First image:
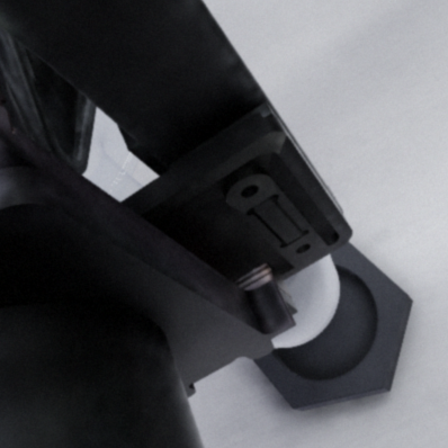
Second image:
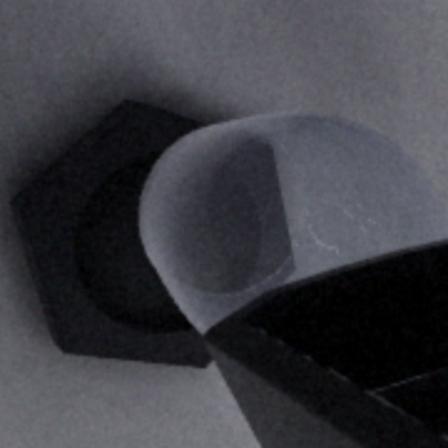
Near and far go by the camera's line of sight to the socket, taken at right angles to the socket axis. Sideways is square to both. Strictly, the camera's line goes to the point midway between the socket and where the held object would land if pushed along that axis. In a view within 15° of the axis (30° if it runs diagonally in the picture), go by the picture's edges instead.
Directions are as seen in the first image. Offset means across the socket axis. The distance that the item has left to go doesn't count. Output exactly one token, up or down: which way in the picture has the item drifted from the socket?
up
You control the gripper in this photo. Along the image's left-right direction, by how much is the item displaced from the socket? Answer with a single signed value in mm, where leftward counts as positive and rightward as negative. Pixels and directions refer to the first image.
+12.6 mm
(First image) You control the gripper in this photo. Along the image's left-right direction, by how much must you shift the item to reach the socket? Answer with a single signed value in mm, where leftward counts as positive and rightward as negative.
-12.6 mm
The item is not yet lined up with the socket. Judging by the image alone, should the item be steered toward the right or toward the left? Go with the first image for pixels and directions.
Toward the right
